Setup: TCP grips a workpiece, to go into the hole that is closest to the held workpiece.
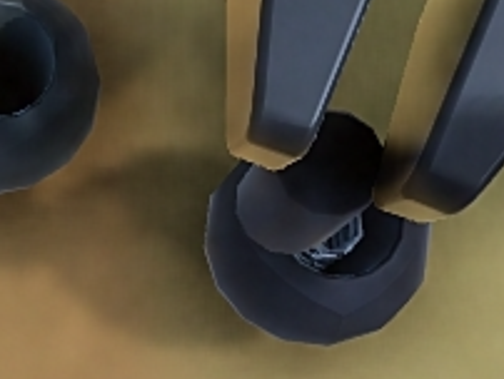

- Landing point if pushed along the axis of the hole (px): [276, 213]
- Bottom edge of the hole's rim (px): [343, 275]
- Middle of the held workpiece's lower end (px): [284, 206]
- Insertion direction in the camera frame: [0.01, 0.19, 0.98]
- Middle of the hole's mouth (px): [339, 217]
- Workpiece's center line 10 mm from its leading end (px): [321, 170]
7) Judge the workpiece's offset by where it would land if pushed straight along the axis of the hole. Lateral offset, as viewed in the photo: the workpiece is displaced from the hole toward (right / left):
Left
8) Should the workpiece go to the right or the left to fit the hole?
It should go to the right.
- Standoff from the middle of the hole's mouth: 2.6 mm
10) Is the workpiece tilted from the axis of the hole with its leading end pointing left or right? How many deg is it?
1° left
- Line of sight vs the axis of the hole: 20°
